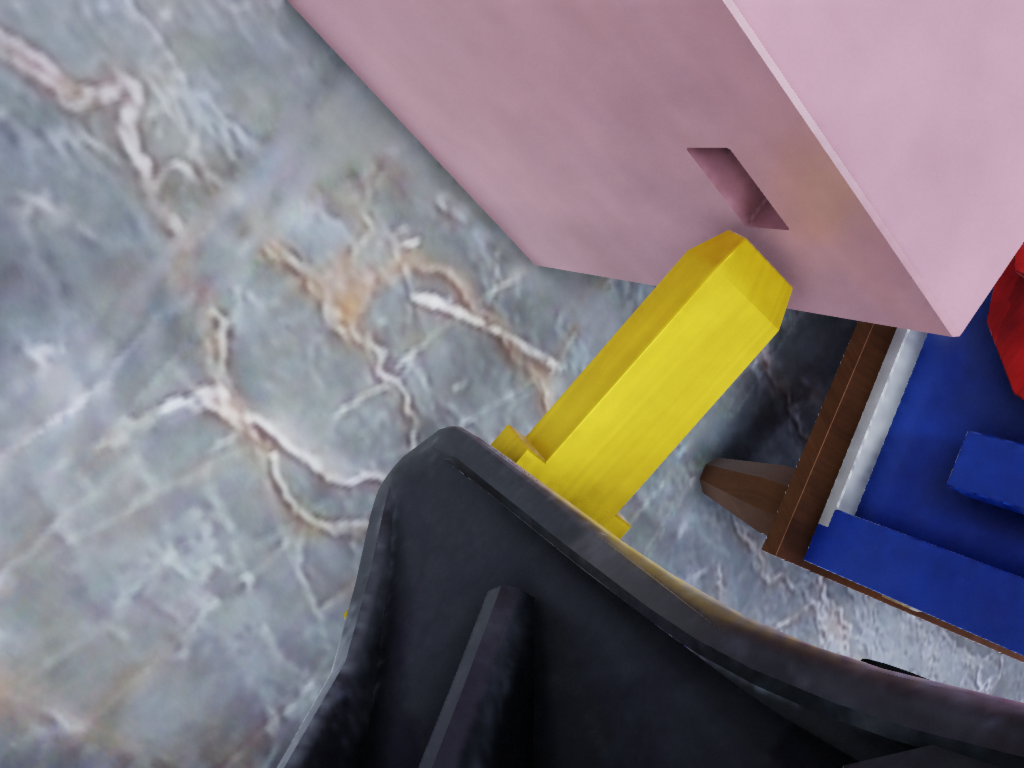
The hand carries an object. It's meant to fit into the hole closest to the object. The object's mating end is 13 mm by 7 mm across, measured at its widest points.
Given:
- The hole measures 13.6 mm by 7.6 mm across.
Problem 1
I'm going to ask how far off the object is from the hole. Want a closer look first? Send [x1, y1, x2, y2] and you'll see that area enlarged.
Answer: [470, 60, 1010, 600]
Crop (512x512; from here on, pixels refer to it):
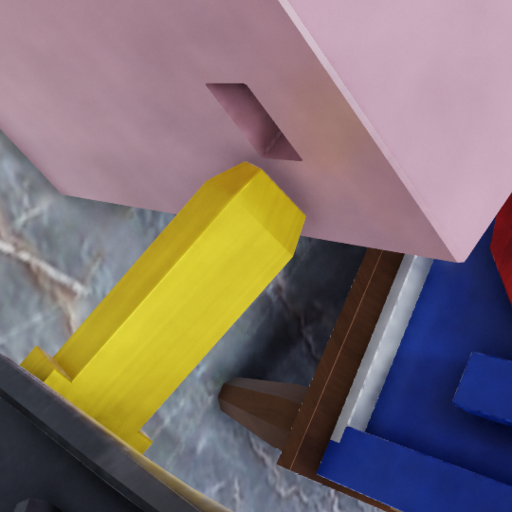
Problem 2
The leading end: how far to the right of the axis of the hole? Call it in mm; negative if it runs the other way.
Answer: 7.1
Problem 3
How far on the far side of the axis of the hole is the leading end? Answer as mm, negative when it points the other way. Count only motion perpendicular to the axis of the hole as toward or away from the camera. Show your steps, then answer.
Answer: Leading end at [276, 188], hole at [254, 122]
Gap along the axis ≈ 4.1 mm
Pushed straight in, it lands at [294, 163]
Its miss has a component of 10.0 px to the far side
Scale that way ≈ 3.58 px/mm
Offset = 10.0 / 3.58 = 2.8 mm
Answer: 2.8
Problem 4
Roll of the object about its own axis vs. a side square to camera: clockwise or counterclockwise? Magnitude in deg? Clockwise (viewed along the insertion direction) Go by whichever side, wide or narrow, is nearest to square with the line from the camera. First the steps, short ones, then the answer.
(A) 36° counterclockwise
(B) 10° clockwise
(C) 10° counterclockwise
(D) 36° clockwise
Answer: Across its leading end, its midline runs from [251, 161] to [300, 213]
Square to the camera, that would run from [243, 160] to [310, 216]
So it's rolled about 36° clockwise
Answer: D
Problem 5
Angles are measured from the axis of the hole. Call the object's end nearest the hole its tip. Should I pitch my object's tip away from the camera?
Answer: Yes.
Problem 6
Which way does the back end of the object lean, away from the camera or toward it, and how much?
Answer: Away from the camera, 15 degrees.
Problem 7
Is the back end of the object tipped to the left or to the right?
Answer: left
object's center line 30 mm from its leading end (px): [117, 369]
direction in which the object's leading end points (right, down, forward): [0.65, -0.75, -0.08]
